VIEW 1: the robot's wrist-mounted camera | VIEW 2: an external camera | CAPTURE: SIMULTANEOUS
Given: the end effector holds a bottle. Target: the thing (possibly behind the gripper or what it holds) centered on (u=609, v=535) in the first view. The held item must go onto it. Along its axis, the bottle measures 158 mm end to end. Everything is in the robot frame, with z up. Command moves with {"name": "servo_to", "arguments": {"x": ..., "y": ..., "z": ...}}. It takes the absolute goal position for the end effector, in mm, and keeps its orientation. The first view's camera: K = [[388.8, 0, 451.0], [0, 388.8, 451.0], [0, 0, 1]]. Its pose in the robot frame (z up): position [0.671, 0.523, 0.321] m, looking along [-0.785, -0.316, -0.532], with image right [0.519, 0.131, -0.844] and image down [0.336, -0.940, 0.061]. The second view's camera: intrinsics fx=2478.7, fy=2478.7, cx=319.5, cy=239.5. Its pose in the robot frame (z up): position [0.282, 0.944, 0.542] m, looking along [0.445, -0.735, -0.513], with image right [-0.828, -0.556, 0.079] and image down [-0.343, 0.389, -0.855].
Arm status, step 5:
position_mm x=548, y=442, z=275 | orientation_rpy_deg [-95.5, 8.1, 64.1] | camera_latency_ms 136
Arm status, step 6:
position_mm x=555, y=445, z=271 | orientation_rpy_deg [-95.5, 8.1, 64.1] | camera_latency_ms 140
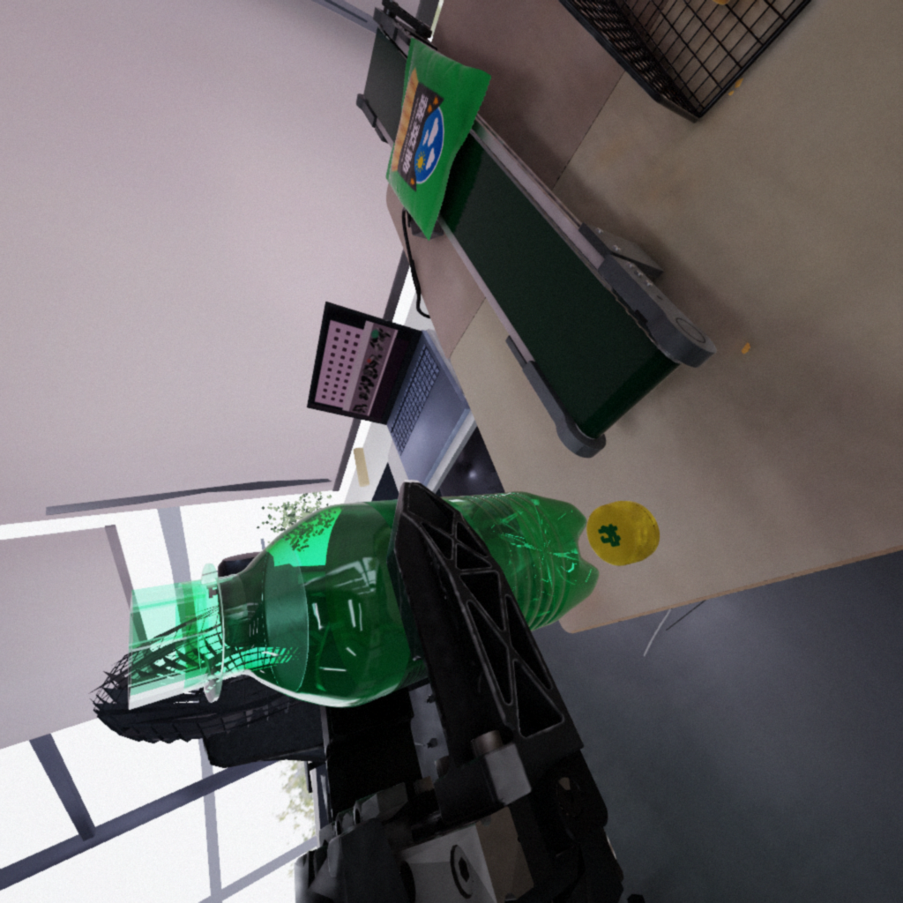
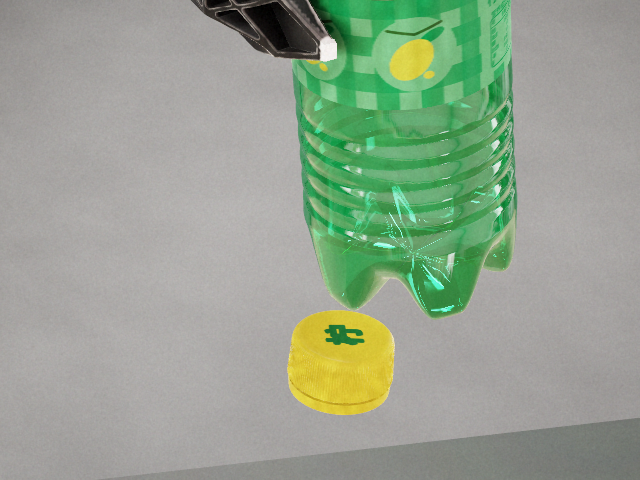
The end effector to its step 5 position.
{"name": "servo_to", "arguments": {"x": 548, "y": 442, "z": 275}}
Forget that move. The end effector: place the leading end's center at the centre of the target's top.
{"name": "servo_to", "arguments": {"x": 569, "y": 457, "z": 249}}
